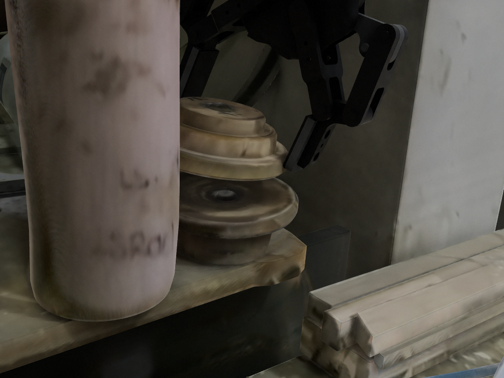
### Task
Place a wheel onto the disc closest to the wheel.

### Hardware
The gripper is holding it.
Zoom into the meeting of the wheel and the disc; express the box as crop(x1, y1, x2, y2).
crop(110, 40, 400, 330)
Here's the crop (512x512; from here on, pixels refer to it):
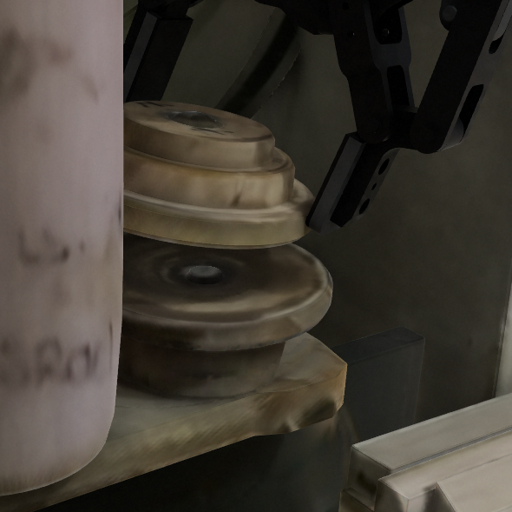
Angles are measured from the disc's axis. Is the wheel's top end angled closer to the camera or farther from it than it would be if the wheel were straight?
It's angled farther from the camera.
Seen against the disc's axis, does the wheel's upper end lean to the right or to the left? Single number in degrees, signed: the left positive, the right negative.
-6
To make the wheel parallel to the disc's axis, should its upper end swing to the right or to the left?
left
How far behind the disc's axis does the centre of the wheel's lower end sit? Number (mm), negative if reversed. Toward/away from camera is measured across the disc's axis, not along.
7
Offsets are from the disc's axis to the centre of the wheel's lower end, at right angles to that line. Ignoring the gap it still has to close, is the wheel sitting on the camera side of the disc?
No
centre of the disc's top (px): [205, 269]
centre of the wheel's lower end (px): [183, 204]
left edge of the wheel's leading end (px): [53, 184]
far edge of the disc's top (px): [206, 225]
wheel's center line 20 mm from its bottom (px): [192, 152]
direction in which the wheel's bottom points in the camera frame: [-0.17, 0.93, 0.32]
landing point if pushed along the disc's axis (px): [181, 260]
